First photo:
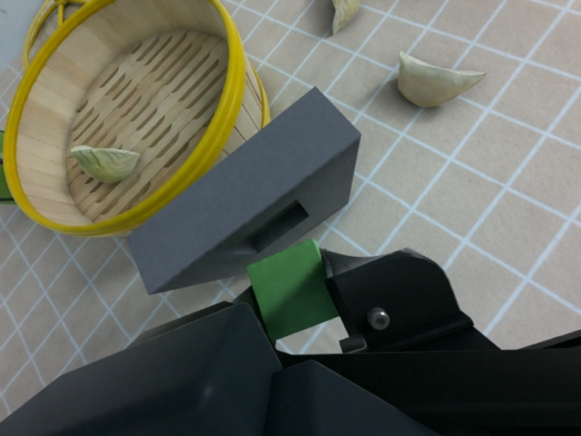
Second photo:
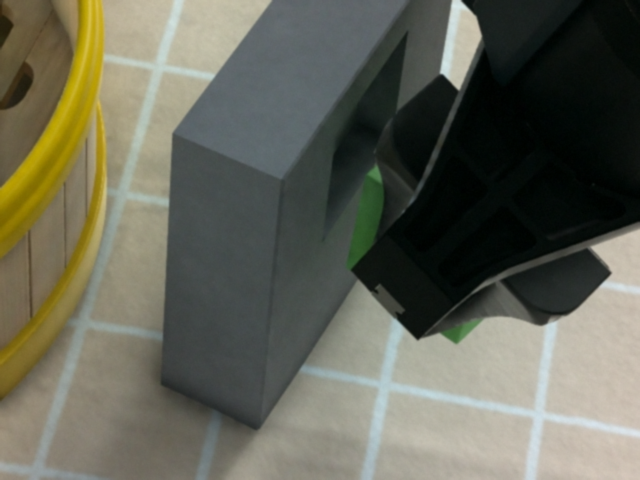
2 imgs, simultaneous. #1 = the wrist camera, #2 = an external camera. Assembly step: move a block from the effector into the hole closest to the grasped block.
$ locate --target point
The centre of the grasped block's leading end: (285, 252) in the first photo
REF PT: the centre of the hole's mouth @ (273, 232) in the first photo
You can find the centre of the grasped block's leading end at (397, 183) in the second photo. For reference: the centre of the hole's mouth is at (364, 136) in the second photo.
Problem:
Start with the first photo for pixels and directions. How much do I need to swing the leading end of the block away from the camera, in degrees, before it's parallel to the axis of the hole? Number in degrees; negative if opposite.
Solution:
4

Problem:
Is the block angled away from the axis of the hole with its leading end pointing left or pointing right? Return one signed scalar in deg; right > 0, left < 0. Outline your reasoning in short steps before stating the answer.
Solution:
Leading end at (285, 252)
30 mm back along its center line: (307, 308)
If it were straight, that would be at (318, 302)
The difference has a component of 12.3 px left
At about 2.02 px/mm, that's 12.3 / 2.02 = 6.1 mm
Its tail end leans asin(6.1 / 30) = 12° that way, so its leading end points right
Answer: 12

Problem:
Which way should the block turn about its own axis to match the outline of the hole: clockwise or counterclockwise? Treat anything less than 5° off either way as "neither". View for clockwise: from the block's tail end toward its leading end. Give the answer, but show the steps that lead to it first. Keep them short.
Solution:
Across its leading end, its midline runs from (256, 264) to (315, 239)
Matched to the hole, that would run from (257, 264) to (314, 239)
So it's rolled about 2° clockwise
Answer: neither

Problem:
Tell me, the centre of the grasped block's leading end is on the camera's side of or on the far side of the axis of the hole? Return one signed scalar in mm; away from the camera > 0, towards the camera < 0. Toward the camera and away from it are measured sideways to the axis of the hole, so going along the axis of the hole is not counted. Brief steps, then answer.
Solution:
The first photo: leading end at (285, 252), hole at (273, 232)
The second photo: leading end at (397, 183), hole at (364, 136)
Let g be the gap along the axis, d the offset away from the first photo's camera, and s the offset to the right in the first photo
s ≈ -0.3 mm
In the first photo it looks 12.7 mm out along the axis: 0.96 g + 0.26 d = 12.7
In the second photo it looks 7.4 mm across the axis (down is positive): 0.8 d - 0.6 s = 7.4
Solving: g = 10.8 mm, d = 9.0 mm
Answer: 9.0
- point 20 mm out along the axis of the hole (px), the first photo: (294, 265)
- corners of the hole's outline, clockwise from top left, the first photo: (221, 254), (296, 198), (309, 215), (257, 254)
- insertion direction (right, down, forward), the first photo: [-0.55, -0.79, 0.27]
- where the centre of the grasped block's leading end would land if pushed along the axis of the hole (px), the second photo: (357, 166)
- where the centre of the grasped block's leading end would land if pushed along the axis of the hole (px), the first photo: (274, 236)

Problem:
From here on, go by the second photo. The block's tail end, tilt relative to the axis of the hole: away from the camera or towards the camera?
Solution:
towards

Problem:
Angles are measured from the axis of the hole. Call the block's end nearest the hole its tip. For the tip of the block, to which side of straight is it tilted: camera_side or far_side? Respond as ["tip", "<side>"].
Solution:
["tip", "far_side"]
